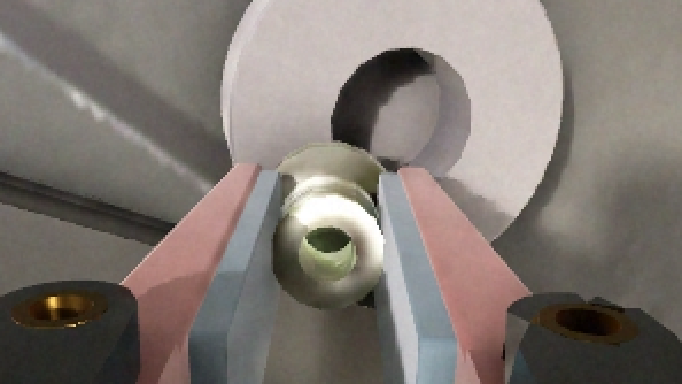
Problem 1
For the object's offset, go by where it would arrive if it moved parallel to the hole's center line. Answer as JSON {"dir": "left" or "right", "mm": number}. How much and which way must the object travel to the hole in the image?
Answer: {"dir": "right", "mm": 13.2}
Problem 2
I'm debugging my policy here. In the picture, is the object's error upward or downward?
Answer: Downward
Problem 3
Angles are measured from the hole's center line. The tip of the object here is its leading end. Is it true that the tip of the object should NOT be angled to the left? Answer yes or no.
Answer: no
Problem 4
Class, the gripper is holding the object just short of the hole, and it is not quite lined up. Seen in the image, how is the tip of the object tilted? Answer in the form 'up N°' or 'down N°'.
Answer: down 5°
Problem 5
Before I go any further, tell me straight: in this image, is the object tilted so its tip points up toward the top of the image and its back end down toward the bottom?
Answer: No
